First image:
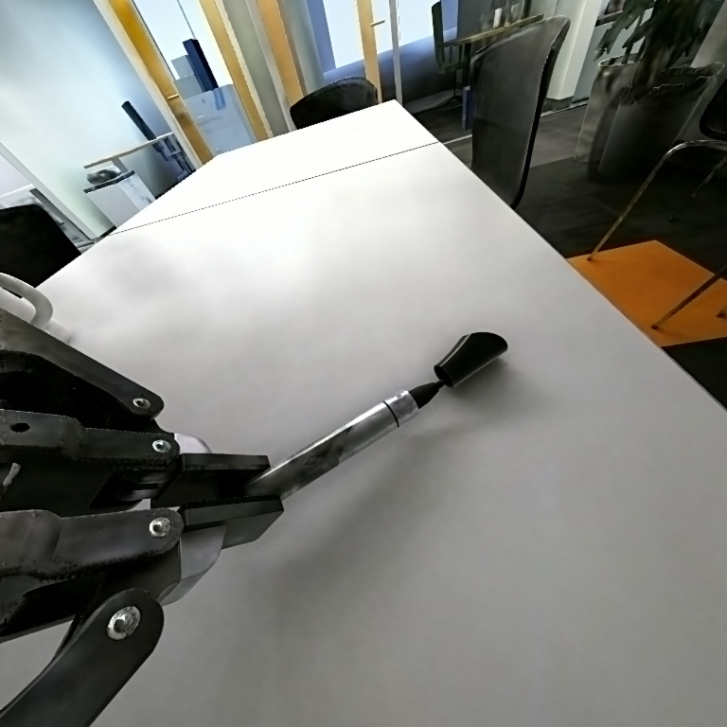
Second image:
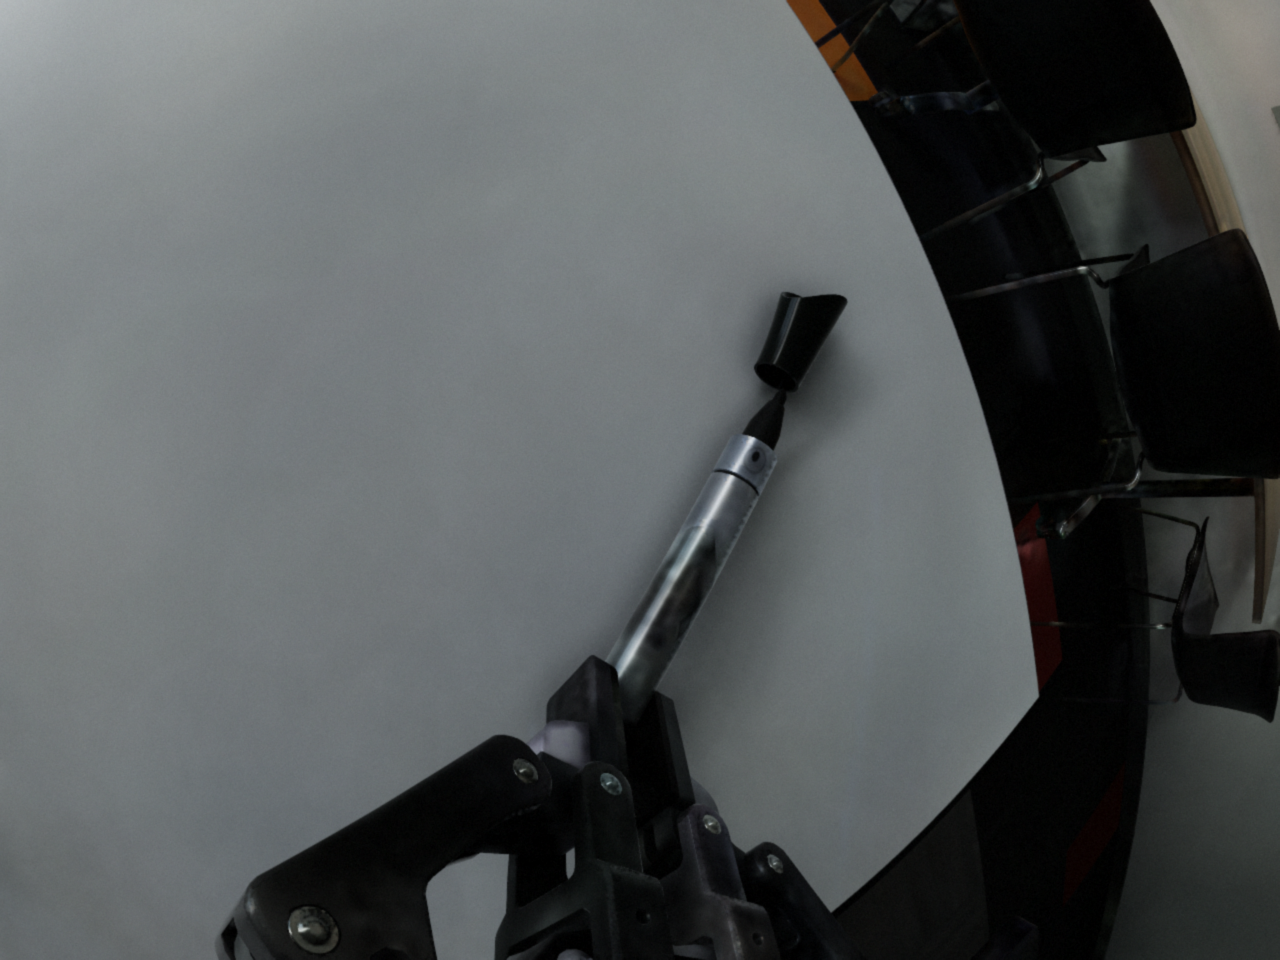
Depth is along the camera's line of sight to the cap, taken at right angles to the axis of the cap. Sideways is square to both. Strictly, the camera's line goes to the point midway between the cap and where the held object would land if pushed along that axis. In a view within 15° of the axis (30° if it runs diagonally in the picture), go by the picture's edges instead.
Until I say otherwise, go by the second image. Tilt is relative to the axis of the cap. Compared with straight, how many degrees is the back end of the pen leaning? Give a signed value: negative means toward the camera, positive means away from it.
-7°

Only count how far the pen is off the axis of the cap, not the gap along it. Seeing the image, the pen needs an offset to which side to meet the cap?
The left

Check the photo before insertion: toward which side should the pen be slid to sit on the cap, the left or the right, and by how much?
The left, 4 mm

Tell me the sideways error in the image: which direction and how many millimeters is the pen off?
Right, 4 mm
